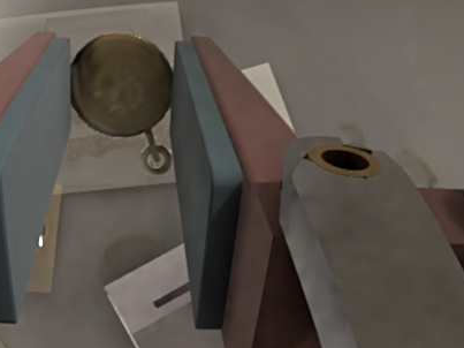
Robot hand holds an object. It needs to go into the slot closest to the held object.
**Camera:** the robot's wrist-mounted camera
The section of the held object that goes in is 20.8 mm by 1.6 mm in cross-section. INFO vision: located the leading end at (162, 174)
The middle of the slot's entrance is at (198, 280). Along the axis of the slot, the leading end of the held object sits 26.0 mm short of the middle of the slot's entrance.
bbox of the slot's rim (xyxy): [153, 254, 243, 308]
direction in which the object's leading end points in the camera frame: [0.39, 0.81, 0.43]
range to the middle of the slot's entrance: 12.6 cm
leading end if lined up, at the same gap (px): (151, 179)
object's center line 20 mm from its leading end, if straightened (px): (122, 86)
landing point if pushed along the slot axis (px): (208, 276)
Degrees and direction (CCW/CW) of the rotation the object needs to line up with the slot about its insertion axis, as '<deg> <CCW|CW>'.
20 CCW
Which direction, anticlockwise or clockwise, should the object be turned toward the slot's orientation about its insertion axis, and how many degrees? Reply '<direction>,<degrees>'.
anticlockwise,20
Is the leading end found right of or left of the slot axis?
right
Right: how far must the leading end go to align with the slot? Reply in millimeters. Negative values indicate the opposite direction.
-2
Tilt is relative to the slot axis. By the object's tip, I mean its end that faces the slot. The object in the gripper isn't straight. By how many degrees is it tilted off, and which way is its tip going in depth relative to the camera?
9°, tip away from the camera
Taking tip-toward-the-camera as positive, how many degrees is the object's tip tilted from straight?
-9 degrees
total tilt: 9 degrees
